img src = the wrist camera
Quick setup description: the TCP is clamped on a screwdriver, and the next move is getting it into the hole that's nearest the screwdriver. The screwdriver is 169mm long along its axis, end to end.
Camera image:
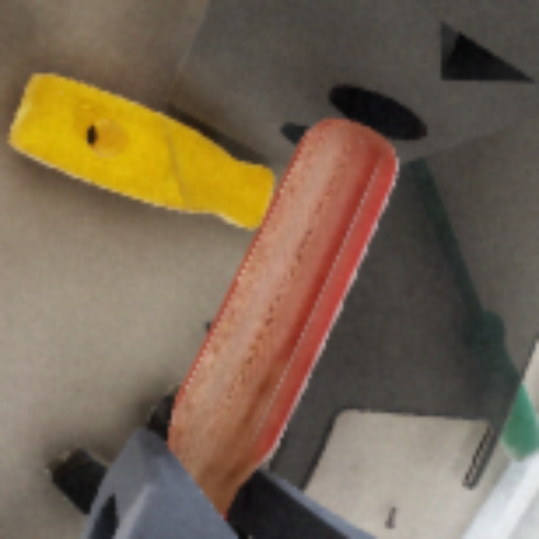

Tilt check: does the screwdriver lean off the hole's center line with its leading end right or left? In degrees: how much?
Left, 1°
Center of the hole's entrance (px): [376, 114]
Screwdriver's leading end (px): [361, 129]
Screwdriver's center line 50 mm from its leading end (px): [242, 388]
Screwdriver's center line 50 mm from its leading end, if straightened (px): [239, 386]
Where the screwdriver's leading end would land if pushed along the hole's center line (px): [369, 111]
